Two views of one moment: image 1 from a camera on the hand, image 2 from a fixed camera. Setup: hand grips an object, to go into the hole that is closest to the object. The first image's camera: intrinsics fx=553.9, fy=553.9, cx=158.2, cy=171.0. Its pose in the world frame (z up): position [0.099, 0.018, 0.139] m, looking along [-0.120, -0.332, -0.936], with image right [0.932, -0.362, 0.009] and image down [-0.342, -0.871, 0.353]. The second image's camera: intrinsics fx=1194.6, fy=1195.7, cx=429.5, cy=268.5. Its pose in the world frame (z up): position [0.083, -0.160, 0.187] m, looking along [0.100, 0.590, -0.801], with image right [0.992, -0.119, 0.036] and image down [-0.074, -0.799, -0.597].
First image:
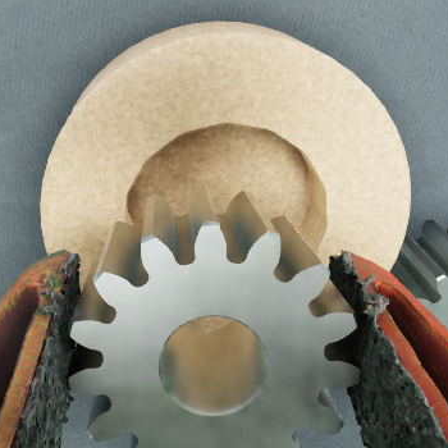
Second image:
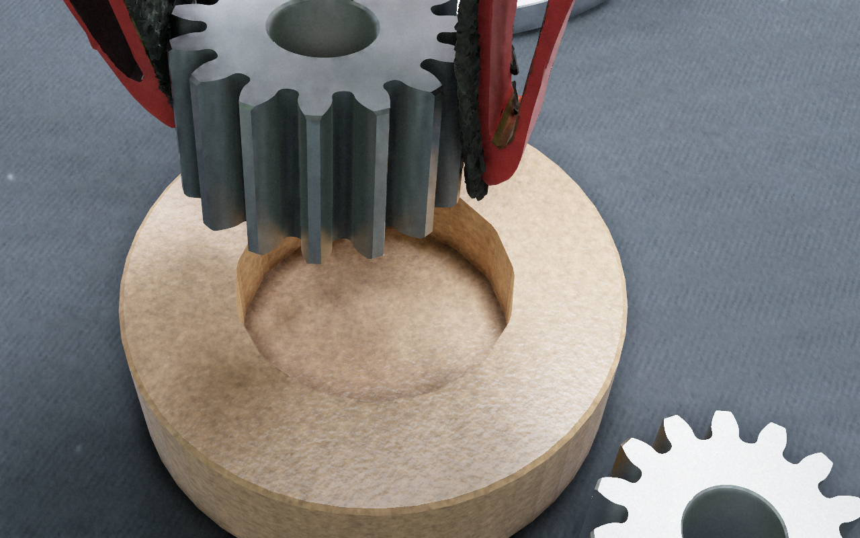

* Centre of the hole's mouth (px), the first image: (225, 221)
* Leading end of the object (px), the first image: (202, 294)
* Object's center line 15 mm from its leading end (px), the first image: (208, 332)
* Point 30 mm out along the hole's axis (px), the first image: (245, 294)
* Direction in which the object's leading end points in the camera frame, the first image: [0.01, -0.19, 0.98]
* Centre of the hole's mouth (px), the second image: (375, 280)
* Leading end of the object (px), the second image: (323, 170)
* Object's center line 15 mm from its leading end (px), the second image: (323, 87)
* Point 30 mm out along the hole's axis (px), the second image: (375, 161)
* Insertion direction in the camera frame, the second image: [-0.04, 0.60, 0.80]
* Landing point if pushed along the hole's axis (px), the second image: (329, 277)
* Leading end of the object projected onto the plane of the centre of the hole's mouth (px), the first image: (192, 228)
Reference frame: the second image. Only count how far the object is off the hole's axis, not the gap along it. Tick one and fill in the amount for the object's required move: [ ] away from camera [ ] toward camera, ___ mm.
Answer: Toward camera, 0.8 mm
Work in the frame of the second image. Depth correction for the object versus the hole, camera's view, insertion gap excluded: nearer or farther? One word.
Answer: nearer
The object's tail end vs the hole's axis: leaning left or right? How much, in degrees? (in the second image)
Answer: 2 deg right
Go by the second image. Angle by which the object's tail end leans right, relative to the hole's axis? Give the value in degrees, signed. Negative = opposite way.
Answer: 2
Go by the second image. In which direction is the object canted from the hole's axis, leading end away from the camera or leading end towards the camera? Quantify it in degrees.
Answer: 10 deg towards
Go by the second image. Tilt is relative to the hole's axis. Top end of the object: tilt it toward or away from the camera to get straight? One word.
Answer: toward
